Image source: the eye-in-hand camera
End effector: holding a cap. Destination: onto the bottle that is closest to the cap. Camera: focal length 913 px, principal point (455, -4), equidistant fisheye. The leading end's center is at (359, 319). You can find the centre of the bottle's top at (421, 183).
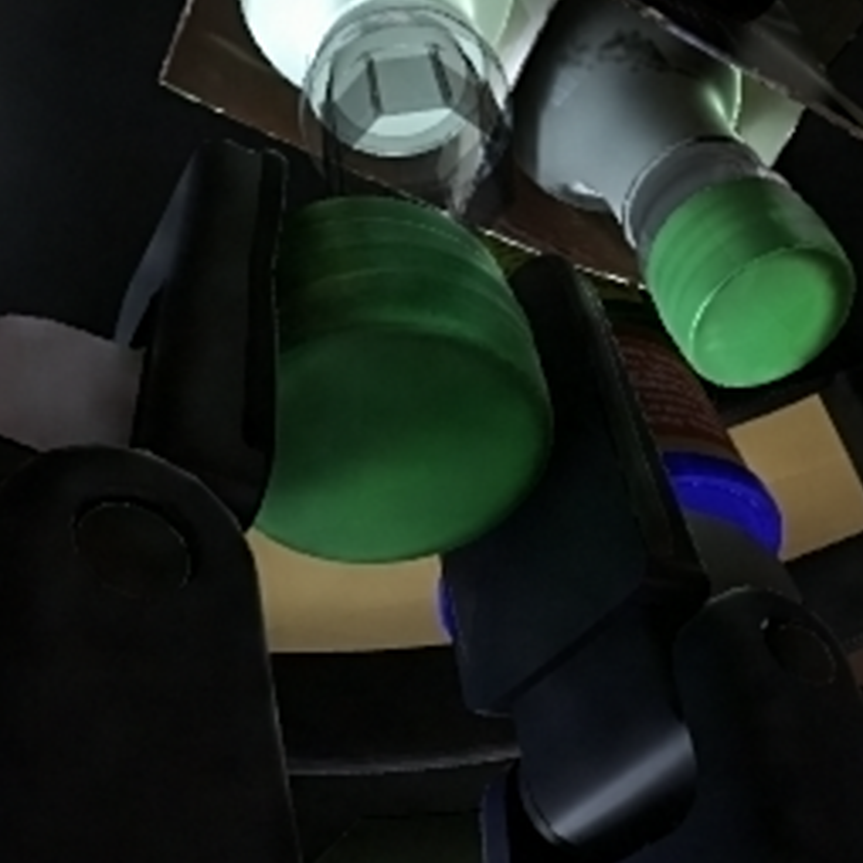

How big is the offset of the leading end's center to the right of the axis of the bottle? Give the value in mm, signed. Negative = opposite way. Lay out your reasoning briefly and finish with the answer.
Leading end at (359, 319), bottle at (421, 183)
Gap along the axis ≈ 21.1 mm
Pushed straight on, it lands at (347, 190)
Its miss has a component of 74.4 px left
Scale that way ≈ 9.56 px/mm
Offset = 74.4 / 9.56 = 7.8 mm
Final answer: -7.8

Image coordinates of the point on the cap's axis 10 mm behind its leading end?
(373, 395)

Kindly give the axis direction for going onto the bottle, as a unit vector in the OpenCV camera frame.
[-0.15, -0.34, 0.93]

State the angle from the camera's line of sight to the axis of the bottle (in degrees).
32

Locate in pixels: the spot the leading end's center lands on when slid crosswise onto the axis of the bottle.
(450, 310)
